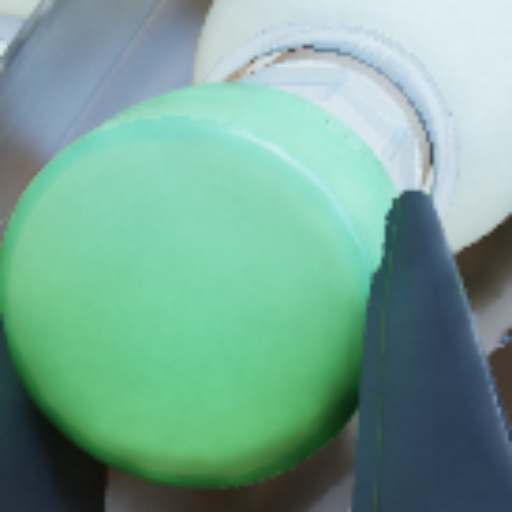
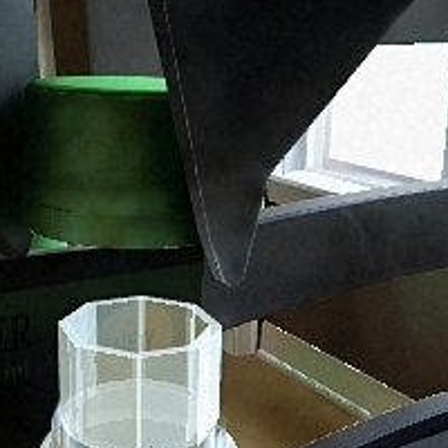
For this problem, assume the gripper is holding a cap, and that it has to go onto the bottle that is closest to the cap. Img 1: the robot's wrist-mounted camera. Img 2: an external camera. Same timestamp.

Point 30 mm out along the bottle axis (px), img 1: (195, 302)
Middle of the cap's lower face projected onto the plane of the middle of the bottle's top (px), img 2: (127, 325)
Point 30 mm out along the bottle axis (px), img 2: (140, 85)
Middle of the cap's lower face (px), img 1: (235, 254)
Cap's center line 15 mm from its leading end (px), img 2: (131, 97)
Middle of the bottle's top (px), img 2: (139, 324)
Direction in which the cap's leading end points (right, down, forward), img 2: [-0.03, 0.97, 0.24]

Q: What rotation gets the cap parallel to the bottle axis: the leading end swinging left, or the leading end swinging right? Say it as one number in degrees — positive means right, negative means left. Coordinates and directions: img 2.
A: 2
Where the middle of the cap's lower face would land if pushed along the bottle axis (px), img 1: (270, 213)
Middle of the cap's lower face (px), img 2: (127, 221)

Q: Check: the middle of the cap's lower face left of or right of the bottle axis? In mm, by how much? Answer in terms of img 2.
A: Left, 1.5 mm

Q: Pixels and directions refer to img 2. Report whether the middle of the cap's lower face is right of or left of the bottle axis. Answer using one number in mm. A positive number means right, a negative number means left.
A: -1.5
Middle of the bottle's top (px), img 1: (283, 200)
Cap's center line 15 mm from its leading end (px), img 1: (187, 304)
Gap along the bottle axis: 13.6 mm
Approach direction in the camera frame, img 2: [0.00, 0.96, 0.26]

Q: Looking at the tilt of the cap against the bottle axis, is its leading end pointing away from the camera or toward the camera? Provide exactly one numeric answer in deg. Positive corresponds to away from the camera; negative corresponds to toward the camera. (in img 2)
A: -1

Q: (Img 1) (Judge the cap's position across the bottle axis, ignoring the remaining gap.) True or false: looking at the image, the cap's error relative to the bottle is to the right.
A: False

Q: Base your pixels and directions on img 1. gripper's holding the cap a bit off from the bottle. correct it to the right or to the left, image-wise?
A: to the right

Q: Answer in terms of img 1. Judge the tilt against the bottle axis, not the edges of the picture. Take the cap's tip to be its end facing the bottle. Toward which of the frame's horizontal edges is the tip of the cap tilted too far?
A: Toward the bottom edge
